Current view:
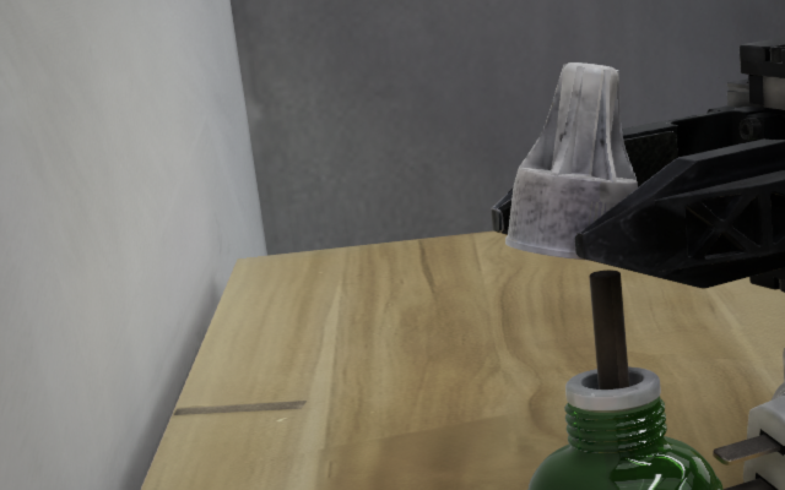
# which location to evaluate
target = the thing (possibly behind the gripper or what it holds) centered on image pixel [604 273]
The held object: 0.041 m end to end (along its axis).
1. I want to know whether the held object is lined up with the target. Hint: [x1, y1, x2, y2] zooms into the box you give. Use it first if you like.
[450, 110, 660, 320]
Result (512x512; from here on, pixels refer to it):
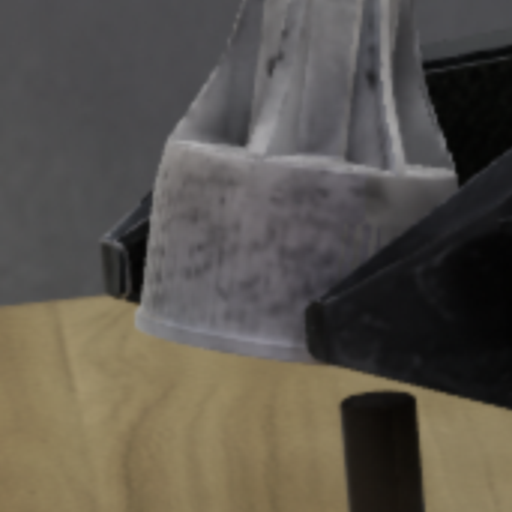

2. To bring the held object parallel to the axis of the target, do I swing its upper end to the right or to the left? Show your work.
Lower end at (289, 344)
30 mm back along its center line: (329, 12)
If it were straight, that would be at (258, 15)
The difference has a component of 71.1 px to the right
At about 11.32 px/mm, that's 71.1 / 11.32 = 6.3 mm
Its upper end leans asin(6.3 / 30) = 12° that way, so its lower end points to the left
So: Left

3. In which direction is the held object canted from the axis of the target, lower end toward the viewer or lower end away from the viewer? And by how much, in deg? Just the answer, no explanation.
6° toward
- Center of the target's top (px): (377, 399)
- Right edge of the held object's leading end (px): (444, 362)
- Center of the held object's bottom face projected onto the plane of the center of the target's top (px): (295, 412)
